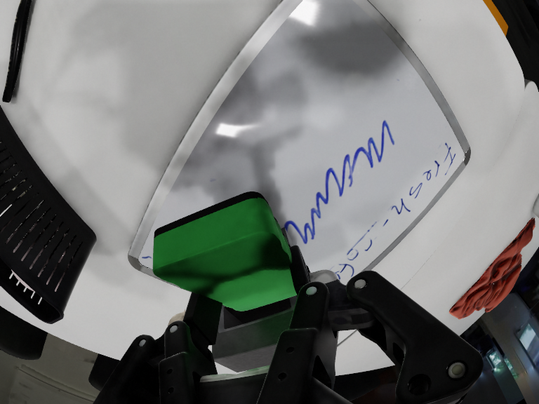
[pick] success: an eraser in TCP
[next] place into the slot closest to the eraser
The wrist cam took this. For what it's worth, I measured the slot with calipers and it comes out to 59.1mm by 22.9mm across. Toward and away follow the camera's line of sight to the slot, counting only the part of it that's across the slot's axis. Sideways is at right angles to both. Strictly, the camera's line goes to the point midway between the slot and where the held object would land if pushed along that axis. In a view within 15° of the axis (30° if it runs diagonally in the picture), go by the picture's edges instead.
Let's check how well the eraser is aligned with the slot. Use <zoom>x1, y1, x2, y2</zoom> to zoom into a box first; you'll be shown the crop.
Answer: <zoom>160, 130, 390, 360</zoom>
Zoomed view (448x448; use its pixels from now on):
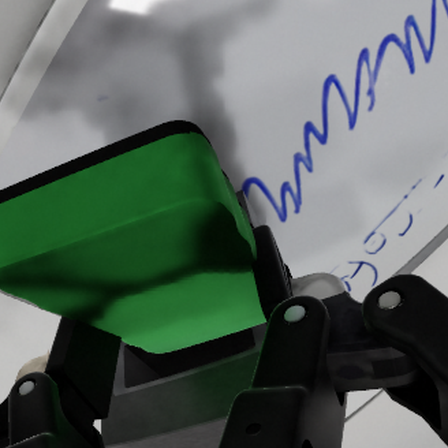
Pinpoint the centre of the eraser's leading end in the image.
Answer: [216, 313]
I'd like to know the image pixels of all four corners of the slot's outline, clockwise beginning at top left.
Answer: [123, 345], [245, 301], [256, 347], [124, 389]
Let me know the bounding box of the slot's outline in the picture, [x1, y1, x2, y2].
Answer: [123, 301, 256, 389]
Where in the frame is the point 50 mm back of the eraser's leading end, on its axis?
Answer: [170, 277]
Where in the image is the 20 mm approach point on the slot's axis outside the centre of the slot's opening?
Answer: [161, 323]
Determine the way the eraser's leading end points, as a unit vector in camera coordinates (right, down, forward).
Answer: [0.28, 0.54, 0.80]
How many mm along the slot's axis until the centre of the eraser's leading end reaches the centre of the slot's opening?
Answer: 9.9 mm
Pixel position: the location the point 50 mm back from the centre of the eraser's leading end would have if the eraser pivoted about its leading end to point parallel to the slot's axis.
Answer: [154, 234]
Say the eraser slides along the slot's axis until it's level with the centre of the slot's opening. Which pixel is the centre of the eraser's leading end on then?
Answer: [226, 325]
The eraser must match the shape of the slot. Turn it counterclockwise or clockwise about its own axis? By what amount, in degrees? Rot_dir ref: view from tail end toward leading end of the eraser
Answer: counterclockwise, 1°
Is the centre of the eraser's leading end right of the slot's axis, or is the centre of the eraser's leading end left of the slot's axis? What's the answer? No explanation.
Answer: right
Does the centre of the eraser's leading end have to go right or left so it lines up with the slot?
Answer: left
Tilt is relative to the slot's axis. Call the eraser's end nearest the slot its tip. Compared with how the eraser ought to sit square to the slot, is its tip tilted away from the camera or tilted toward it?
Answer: Away from the camera
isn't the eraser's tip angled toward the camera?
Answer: no
